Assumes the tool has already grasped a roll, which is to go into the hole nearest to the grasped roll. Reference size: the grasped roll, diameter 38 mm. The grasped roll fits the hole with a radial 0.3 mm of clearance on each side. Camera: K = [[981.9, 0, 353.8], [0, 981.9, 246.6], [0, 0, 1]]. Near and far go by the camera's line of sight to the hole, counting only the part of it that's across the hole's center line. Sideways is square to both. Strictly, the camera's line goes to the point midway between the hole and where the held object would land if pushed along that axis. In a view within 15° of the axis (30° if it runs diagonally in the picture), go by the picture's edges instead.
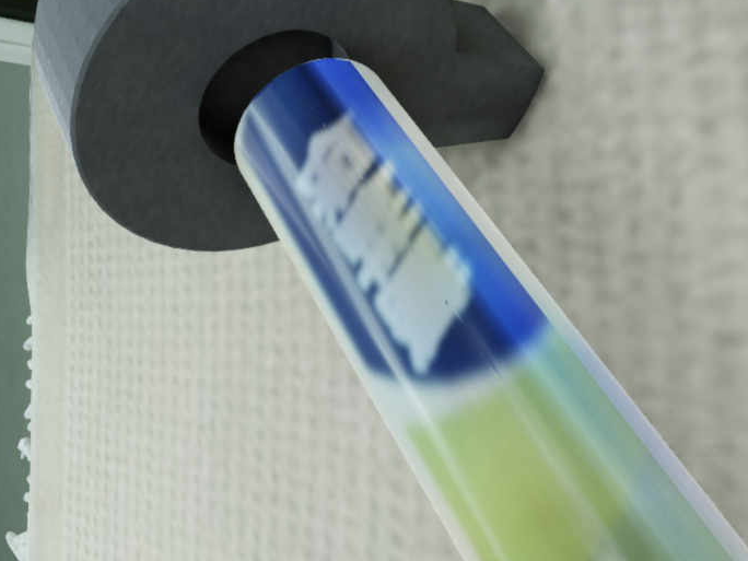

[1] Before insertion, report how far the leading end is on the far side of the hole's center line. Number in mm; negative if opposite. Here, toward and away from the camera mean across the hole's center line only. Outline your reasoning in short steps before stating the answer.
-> Leading end at (309, 125), hole at (278, 102)
Gap along the axis ≈ 8.7 mm
Pushed straight in, it lands at (294, 102)
Its miss has a component of 9.5 px away from the camera
Scale that way ≈ 3.12 px/mm
Offset = 9.5 / 3.12 = 3.0 mm
So: 3.0
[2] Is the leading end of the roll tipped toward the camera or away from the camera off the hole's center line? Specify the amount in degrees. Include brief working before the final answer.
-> If it were straight, the roll would be seen about 46° from end-on
It's seen about 45° from end-on
Its rear end leans 46 - 45 = 1° toward the camera, so its leading end points away from the camera
So: away, 1°
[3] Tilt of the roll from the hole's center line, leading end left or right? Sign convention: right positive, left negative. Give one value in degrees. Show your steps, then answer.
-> Leading end at (309, 125)
50 mm back along its center line: (411, 275)
If it were straight, that would be at (412, 276)
The difference has a component of 0.3 px left
At about 5.06 px/mm, that's 0.3 / 5.06 = 0.1 mm
Its rear end leans asin(0.1 / 50) = 0° that way
So: 0
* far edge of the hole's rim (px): (310, 149)
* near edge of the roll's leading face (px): (275, 72)
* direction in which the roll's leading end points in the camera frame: [-0.43, -0.67, 0.61]
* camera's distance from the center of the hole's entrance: 23.0 cm
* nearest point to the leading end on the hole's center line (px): (293, 124)
